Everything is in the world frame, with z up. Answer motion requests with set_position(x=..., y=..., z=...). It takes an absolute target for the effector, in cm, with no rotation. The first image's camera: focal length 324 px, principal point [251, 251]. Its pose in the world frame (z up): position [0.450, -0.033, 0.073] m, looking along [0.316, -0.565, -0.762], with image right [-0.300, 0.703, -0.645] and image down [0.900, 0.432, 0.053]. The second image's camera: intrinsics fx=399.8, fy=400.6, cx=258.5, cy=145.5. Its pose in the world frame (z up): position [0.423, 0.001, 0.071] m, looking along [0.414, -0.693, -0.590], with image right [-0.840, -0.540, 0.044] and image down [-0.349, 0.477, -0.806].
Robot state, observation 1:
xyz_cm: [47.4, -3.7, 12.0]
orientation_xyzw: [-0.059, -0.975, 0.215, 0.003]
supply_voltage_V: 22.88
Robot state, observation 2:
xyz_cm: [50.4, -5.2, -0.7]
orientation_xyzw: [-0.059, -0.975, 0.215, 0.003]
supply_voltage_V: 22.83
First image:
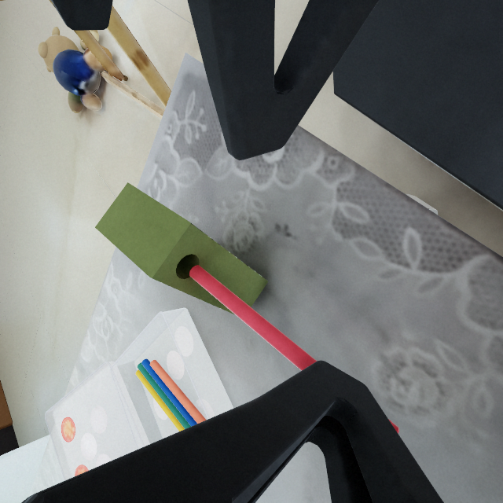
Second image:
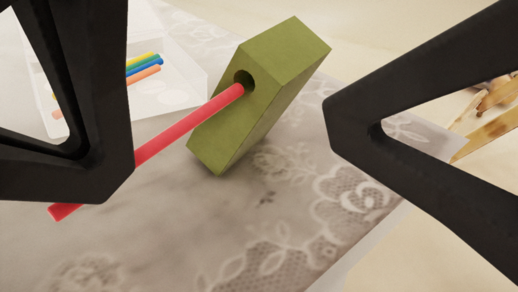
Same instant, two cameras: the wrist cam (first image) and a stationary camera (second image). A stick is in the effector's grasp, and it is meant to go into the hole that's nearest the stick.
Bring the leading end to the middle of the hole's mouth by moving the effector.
set_position(x=50.3, y=-5.3, z=-0.4)
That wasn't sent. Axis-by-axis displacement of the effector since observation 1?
[3.0, -1.5, -12.7]
